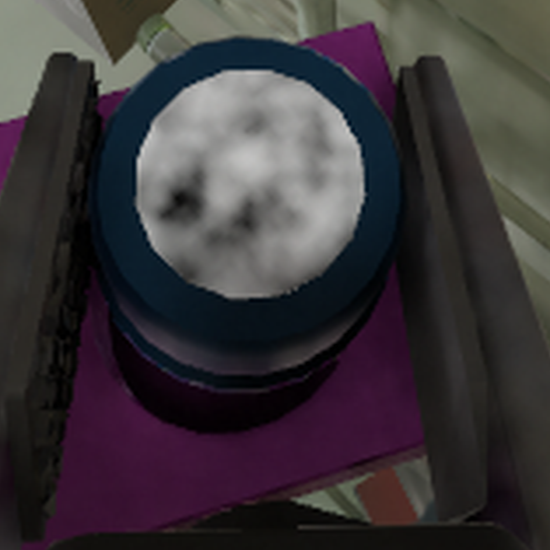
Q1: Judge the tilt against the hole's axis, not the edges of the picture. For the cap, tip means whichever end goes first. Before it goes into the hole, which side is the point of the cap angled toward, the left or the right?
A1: It's angled toward the left.
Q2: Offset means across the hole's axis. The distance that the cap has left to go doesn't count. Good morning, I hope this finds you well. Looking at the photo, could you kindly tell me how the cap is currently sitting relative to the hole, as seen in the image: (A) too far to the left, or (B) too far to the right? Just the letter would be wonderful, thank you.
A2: B
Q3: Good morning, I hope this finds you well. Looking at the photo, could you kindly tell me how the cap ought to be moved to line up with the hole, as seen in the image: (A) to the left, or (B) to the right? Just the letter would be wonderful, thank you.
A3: A
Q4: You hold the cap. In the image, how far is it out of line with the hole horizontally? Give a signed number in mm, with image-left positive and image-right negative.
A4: -5.3 mm
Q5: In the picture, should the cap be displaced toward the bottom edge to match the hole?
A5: Yes
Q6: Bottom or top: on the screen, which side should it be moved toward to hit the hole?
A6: bottom
